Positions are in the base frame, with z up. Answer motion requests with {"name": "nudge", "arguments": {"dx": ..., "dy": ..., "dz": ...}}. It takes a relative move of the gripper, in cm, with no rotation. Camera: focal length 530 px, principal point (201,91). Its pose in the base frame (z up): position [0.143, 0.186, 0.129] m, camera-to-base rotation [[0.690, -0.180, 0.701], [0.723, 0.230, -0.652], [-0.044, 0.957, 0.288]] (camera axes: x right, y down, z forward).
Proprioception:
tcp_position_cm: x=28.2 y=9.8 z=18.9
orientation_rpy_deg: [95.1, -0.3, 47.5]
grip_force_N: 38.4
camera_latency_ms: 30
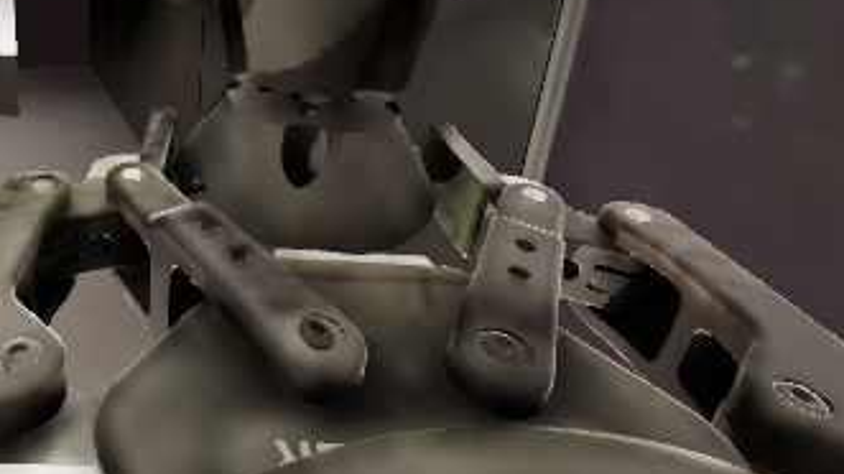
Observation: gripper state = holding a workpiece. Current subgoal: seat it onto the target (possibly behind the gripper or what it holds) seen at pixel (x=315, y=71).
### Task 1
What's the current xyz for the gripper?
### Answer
x=28.2 y=9.8 z=18.9
